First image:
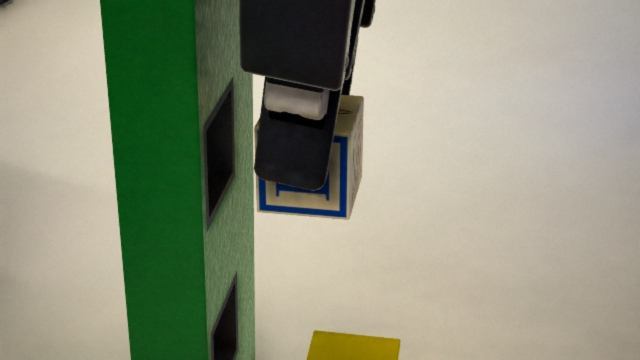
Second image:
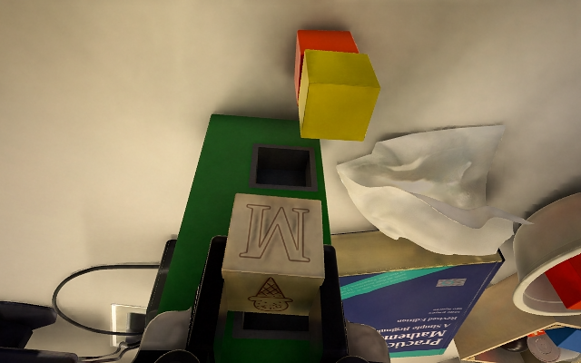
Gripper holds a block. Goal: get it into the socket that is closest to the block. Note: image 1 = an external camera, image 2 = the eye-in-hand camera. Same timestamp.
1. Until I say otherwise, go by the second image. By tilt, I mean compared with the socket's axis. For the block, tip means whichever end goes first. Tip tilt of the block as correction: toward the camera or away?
As correction, the tip should be tilted 1.6° toward the camera.
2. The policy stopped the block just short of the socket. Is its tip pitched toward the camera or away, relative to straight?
Its tip is pitched away from the camera.
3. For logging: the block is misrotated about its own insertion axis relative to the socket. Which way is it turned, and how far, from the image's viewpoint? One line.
clockwise 1.8 degrees
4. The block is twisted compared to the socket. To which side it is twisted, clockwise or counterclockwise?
Clockwise
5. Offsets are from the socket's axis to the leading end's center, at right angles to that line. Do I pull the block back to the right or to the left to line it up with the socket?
right
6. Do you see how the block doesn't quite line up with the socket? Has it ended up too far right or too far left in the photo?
It's ended up too far left.
